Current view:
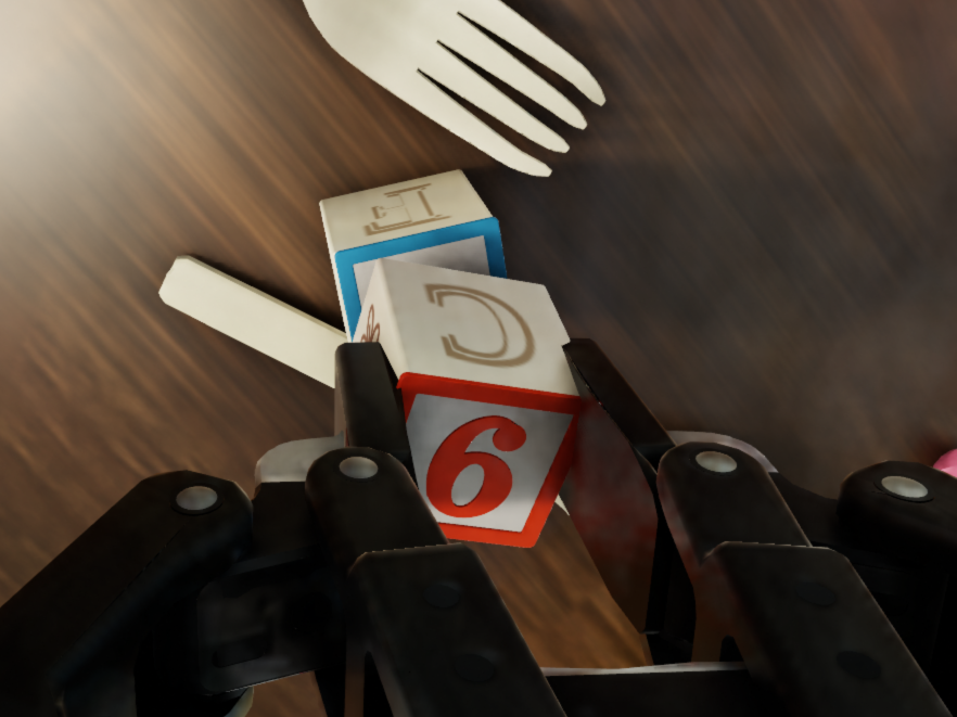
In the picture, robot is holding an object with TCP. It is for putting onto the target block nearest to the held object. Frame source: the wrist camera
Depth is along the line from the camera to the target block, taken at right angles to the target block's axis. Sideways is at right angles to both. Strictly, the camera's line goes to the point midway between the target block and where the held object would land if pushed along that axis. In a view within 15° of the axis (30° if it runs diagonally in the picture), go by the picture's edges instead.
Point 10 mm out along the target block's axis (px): (437, 333)

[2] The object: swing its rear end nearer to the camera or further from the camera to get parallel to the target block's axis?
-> Nearer
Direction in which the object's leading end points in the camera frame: [-0.02, -0.50, 0.87]
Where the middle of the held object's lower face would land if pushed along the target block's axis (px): (430, 323)
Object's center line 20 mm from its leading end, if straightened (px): (458, 396)
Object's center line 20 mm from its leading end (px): (456, 419)
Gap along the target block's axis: 7.6 mm

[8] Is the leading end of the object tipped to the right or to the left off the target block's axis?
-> Right

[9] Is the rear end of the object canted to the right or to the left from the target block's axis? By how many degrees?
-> 5 degrees left

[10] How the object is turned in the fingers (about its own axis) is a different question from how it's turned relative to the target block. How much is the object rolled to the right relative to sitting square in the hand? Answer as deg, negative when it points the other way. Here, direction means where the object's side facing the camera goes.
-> 11
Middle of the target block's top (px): (427, 310)
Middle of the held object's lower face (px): (437, 341)

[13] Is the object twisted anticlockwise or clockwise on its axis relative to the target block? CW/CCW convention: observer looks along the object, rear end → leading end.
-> Clockwise

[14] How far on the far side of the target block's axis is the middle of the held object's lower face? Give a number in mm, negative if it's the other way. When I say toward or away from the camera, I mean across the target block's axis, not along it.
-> 2.6

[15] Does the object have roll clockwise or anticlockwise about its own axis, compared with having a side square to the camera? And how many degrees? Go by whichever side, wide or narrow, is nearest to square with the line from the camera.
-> 27 degrees clockwise
